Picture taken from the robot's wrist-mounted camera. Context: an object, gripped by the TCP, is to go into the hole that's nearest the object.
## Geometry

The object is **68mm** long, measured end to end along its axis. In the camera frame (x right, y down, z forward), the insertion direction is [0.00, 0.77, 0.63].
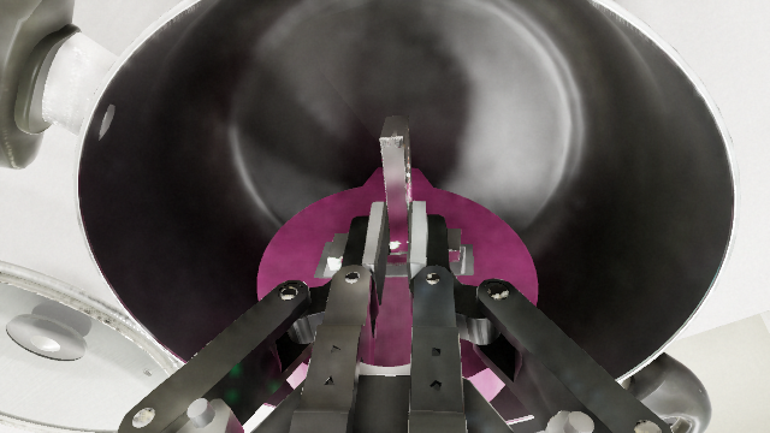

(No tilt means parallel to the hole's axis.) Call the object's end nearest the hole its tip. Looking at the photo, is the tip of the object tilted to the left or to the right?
To the right.
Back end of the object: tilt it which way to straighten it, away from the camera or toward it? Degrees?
Away from the camera, 6°
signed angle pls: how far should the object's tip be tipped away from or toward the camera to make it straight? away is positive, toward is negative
-6°
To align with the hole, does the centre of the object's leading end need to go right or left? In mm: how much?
0 mm
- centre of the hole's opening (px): [396, 260]
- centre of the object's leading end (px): [396, 255]
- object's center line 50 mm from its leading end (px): [386, 167]
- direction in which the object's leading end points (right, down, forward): [0.09, 0.70, 0.71]
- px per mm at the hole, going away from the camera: 1.6
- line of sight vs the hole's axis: 45°
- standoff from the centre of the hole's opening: 3 mm
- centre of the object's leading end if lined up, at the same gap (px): [396, 255]
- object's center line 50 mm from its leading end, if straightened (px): [398, 158]
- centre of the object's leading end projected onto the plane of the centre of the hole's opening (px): [396, 260]
